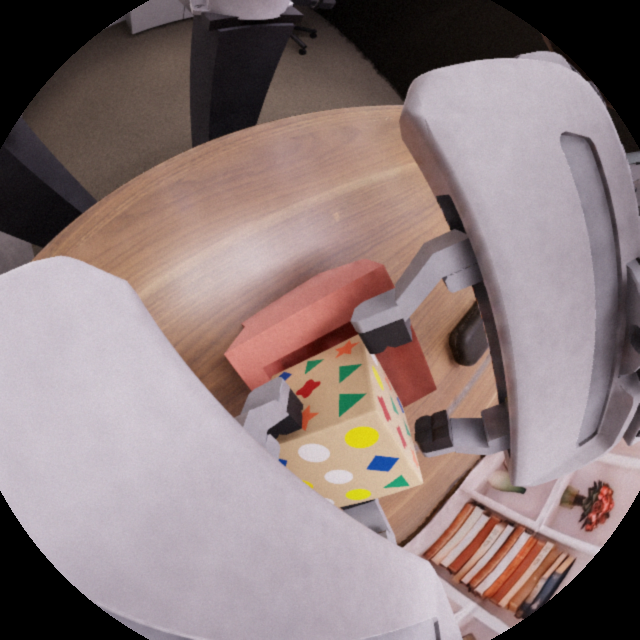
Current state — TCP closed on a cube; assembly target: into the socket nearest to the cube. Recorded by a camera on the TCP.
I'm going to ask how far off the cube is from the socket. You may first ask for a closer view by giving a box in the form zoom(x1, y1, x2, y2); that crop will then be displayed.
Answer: zoom(230, 300, 480, 550)
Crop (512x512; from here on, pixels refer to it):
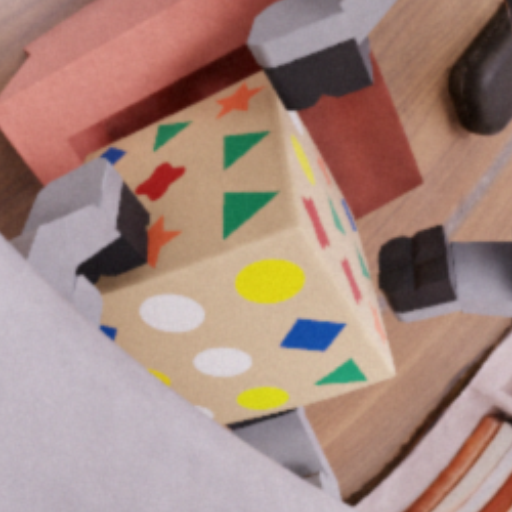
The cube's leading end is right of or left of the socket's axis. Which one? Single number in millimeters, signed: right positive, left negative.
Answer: 4.0
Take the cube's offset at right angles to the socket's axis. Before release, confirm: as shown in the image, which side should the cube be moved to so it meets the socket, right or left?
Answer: Left
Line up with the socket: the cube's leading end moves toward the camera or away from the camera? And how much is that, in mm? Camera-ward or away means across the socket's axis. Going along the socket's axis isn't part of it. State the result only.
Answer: 3.2 mm toward
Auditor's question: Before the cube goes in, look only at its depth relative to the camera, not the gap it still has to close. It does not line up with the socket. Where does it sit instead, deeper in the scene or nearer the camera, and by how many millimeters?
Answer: Deeper in the scene, 3.2 mm
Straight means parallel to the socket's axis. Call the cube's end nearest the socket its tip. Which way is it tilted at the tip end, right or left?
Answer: right
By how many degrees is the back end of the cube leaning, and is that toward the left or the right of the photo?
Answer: 6°, toward the left.
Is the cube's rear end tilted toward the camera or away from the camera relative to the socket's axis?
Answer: Away
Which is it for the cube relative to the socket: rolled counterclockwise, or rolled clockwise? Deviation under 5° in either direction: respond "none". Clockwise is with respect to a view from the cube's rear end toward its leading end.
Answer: none
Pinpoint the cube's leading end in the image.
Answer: (224, 188)
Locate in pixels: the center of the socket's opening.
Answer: (208, 173)
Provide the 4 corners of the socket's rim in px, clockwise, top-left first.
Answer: (65, 139), (253, 39), (337, 197), (171, 274)
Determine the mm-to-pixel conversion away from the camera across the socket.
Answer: 2.9
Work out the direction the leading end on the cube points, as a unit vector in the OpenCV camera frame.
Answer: [0.07, -0.38, 0.92]
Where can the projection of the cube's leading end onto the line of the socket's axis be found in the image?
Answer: (209, 181)
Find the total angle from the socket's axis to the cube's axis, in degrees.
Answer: 7
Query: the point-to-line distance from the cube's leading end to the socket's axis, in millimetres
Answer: 5.1
